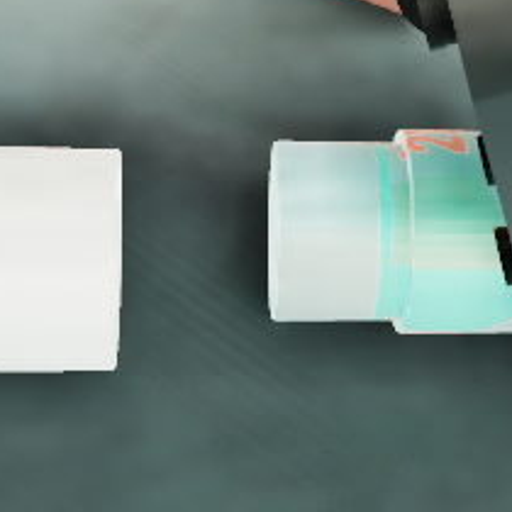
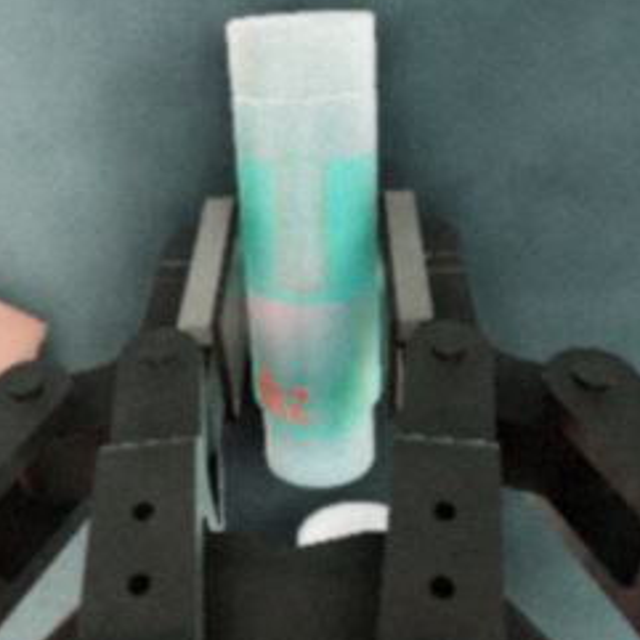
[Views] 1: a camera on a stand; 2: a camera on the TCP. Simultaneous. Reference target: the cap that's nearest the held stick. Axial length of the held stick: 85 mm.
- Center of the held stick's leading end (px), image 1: (272,230)
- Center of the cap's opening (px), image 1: (117,259)
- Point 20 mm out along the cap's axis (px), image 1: (297,260)
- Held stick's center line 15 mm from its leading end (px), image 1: (397,231)
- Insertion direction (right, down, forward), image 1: [-0.98, -0.02, -0.21]
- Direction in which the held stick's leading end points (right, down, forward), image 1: [-0.98, -0.01, -0.18]
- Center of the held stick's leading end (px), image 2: (320,457)
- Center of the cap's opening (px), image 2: (357,536)
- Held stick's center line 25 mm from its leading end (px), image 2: (315,344)
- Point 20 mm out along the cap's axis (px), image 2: (353,450)
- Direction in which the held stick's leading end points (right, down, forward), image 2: [0.06, 0.94, 0.35]
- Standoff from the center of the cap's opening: 17.5 mm
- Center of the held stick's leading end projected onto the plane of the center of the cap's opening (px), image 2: (324,530)
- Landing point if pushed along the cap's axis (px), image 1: (120,228)

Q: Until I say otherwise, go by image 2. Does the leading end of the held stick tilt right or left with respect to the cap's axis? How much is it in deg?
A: 1° left

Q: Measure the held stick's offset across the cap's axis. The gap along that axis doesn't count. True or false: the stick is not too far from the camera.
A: False

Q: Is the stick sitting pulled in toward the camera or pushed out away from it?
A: Pushed out away from the camera, 2.1 mm.

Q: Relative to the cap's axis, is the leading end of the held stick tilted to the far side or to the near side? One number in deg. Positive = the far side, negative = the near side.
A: 1

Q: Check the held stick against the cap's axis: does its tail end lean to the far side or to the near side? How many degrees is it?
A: 1° to the near side

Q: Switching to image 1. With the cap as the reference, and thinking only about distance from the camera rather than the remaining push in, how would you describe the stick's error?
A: Further from the camera than the target

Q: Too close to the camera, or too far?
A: Too far.
